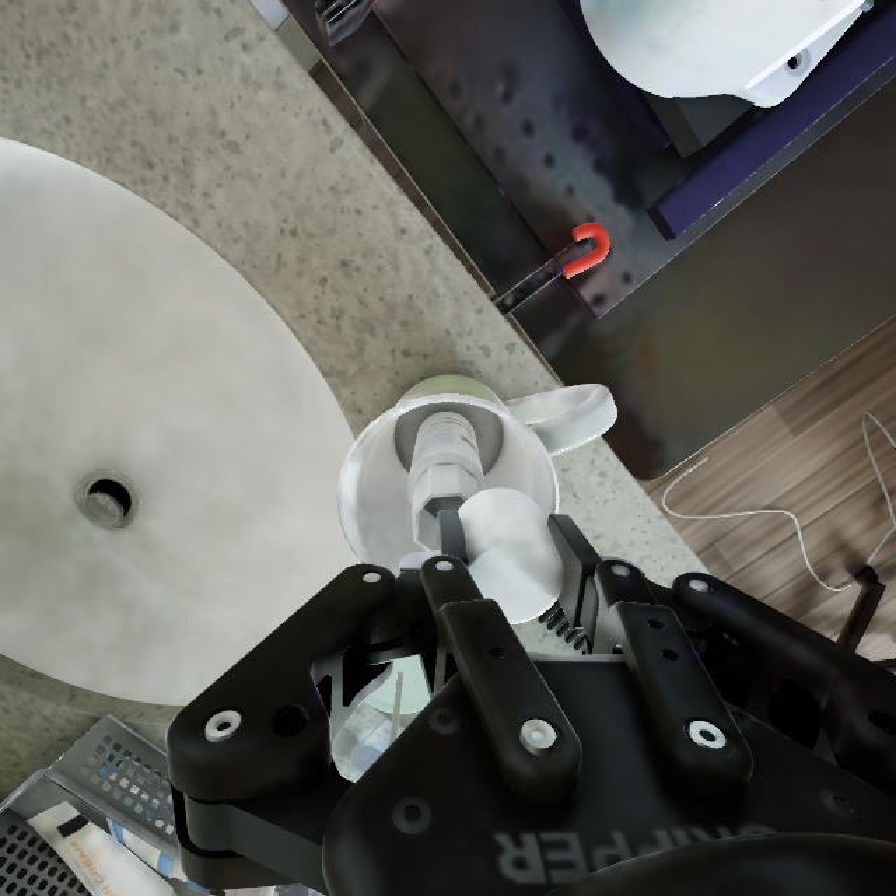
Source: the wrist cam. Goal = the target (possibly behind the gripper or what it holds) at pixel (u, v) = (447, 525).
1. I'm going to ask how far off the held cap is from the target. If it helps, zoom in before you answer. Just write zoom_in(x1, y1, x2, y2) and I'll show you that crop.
zoom_in(340, 400, 640, 700)
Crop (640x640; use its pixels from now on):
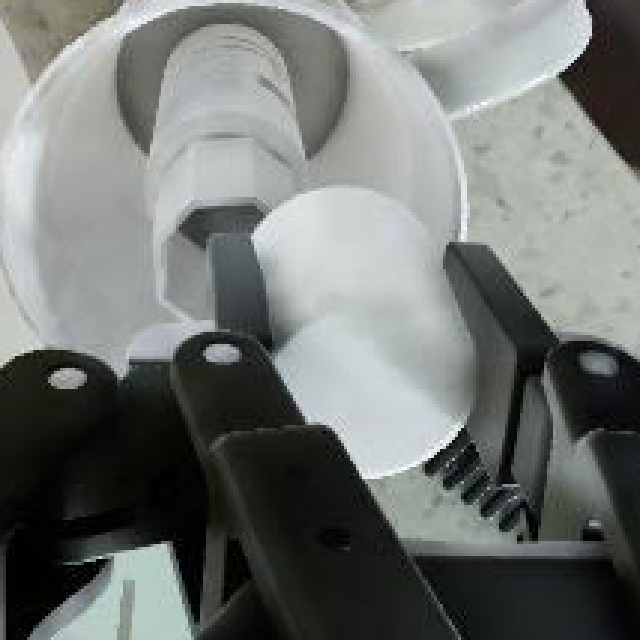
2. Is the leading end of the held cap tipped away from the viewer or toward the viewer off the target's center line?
Toward
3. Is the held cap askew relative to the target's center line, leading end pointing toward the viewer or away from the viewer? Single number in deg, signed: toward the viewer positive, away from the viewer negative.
3
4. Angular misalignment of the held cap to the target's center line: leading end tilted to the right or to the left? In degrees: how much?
Left, 1°
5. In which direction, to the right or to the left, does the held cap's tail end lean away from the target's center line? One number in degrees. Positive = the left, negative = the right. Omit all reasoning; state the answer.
-1
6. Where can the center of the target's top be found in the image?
(229, 268)
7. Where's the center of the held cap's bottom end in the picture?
(336, 272)
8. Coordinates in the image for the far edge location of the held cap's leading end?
(346, 354)
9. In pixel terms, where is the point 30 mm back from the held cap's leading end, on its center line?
(364, 373)
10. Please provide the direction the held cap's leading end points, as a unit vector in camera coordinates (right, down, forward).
[-0.04, -0.34, 0.94]
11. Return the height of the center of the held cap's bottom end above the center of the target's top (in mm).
4.4 mm
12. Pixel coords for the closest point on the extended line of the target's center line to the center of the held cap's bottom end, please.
(229, 279)
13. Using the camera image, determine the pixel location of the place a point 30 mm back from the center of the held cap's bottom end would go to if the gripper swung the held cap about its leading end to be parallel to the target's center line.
(359, 365)
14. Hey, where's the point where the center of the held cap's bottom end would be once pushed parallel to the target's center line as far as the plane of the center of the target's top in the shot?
(333, 260)
